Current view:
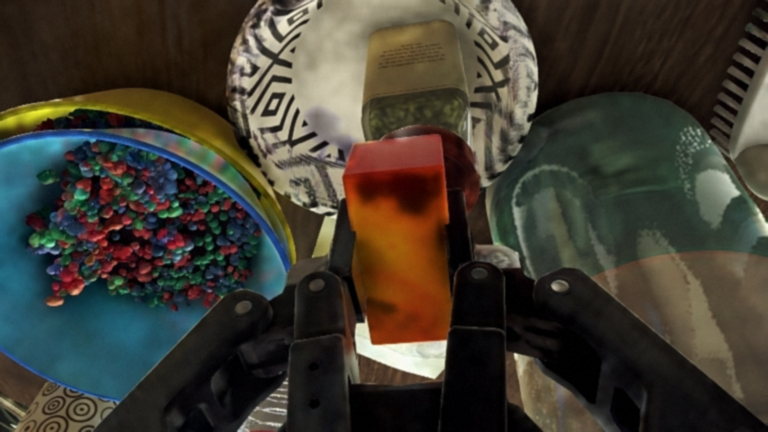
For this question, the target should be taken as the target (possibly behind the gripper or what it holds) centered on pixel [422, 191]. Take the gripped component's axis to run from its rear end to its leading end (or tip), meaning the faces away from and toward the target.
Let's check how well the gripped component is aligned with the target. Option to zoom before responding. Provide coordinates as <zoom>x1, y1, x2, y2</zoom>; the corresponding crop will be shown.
<zoom>320, 40, 630, 350</zoom>
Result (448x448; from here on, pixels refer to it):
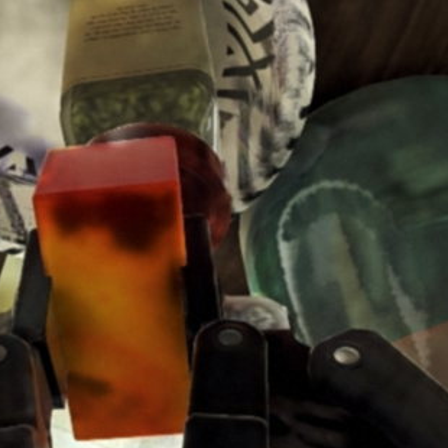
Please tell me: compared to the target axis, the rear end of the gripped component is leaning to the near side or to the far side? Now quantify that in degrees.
Near side, 16 degrees
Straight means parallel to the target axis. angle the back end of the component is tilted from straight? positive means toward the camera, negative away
+16°
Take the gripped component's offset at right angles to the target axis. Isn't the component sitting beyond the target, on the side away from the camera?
No
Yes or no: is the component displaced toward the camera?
Yes
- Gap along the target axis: 23.4 mm
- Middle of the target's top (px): (147, 219)
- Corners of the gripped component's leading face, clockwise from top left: (46, 147), (174, 134), (195, 360), (82, 369)
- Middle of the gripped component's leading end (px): (125, 260)
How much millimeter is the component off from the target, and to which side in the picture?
5.8 mm to the left
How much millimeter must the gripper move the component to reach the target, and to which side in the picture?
5.8 mm to the right
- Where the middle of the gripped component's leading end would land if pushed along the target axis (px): (124, 199)
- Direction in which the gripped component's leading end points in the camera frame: [0.06, -0.44, 0.90]
